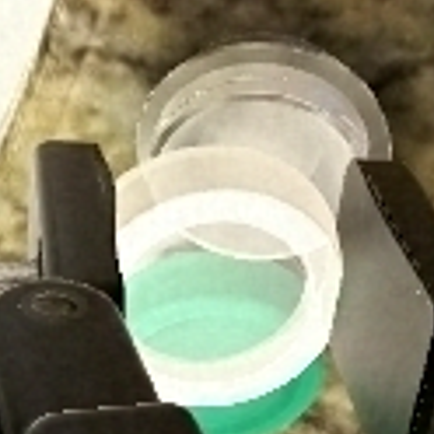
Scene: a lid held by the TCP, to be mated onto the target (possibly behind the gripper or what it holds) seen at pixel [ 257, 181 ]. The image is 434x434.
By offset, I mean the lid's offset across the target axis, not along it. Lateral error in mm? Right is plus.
-5 mm
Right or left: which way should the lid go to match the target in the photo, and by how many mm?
Right, 5 mm
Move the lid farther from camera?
No
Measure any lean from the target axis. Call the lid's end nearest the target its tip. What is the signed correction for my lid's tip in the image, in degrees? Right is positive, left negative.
11°
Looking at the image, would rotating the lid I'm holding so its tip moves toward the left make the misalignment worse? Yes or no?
Yes
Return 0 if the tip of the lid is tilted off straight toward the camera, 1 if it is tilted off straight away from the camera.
1
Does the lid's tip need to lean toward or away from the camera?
It needs to lean toward the camera.
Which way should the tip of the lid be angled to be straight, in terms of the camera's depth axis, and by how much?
Toward the camera, 11°
